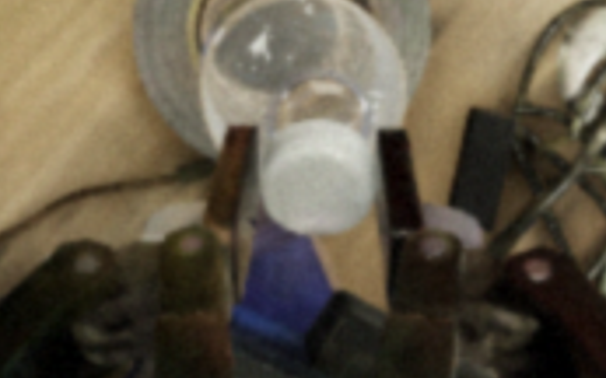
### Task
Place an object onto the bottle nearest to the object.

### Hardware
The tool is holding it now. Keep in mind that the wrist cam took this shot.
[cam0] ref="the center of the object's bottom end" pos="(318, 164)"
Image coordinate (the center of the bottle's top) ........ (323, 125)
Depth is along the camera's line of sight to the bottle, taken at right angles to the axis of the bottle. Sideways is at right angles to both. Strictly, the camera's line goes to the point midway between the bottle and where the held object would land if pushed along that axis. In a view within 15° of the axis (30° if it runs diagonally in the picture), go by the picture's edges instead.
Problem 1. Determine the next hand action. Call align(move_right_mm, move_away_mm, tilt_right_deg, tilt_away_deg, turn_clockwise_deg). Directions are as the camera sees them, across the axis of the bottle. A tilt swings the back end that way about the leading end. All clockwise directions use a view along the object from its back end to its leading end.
align(4.8, -0.4, 16, -20, 0)
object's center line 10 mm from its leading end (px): (317, 194)
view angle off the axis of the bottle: 16 deg
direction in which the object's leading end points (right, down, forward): [0.00, -0.56, 0.83]
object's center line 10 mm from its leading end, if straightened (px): (323, 178)
